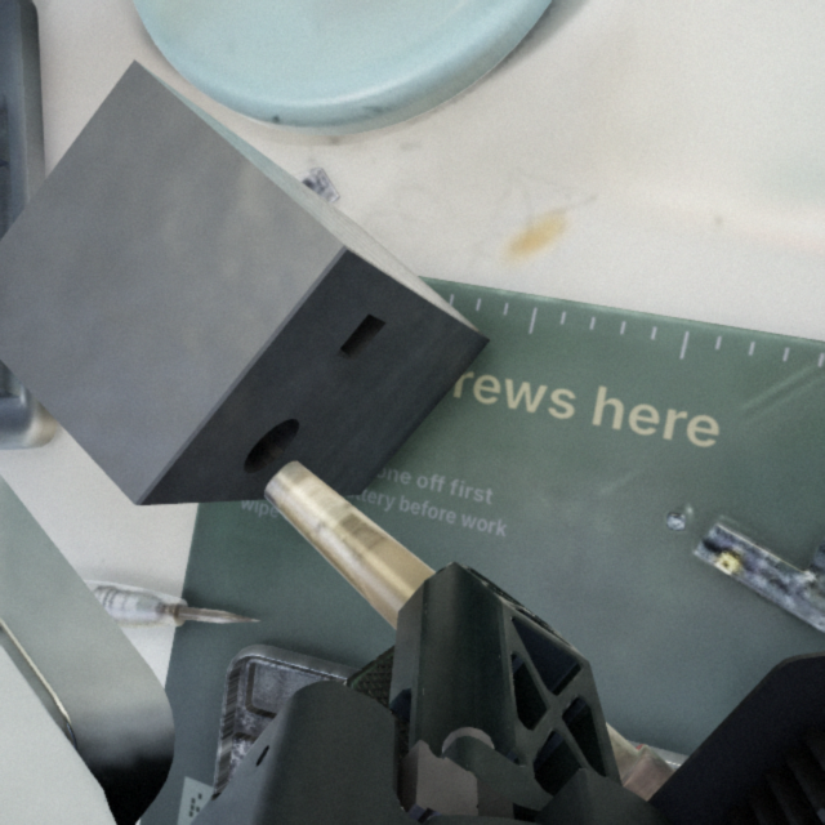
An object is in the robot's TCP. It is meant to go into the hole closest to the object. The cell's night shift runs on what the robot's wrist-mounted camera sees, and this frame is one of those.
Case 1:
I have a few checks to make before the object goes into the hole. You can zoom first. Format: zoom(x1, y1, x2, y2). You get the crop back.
zoom(120, 330, 440, 650)
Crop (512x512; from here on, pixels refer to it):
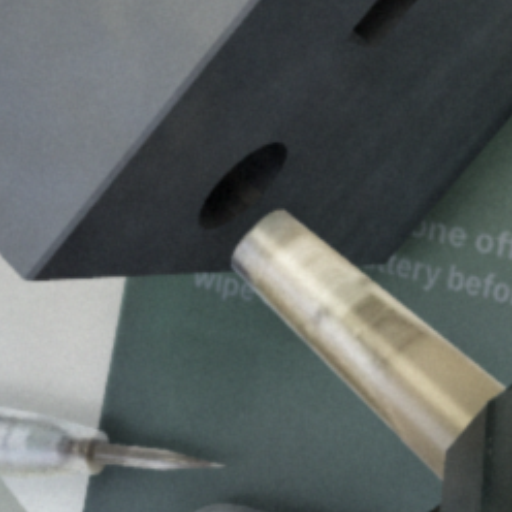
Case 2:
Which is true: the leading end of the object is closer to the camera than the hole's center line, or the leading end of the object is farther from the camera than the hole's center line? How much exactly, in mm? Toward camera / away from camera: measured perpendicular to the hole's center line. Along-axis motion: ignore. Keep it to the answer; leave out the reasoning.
Closer, 5 mm
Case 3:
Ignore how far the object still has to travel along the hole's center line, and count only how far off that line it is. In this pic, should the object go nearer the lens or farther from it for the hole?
Farther
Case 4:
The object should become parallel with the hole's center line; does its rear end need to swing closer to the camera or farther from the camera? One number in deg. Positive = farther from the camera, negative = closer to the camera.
-2
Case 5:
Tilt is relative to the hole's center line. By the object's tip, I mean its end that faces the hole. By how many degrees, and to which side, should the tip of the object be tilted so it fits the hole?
3° to the right
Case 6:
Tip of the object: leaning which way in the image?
Left
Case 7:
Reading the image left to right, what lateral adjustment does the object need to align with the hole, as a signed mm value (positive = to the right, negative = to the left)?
+3 mm
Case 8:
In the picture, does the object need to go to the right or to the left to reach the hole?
It needs to go to the right.
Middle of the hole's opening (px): (243, 186)
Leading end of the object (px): (256, 237)
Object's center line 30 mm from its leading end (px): (447, 409)
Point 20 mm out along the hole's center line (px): (356, 298)
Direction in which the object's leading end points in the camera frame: [-0.74, -0.63, 0.23]
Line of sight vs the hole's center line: 70°
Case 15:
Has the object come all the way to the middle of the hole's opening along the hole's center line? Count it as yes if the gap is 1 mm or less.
No
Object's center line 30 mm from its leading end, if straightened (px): (437, 419)
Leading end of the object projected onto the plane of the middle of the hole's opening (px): (214, 194)
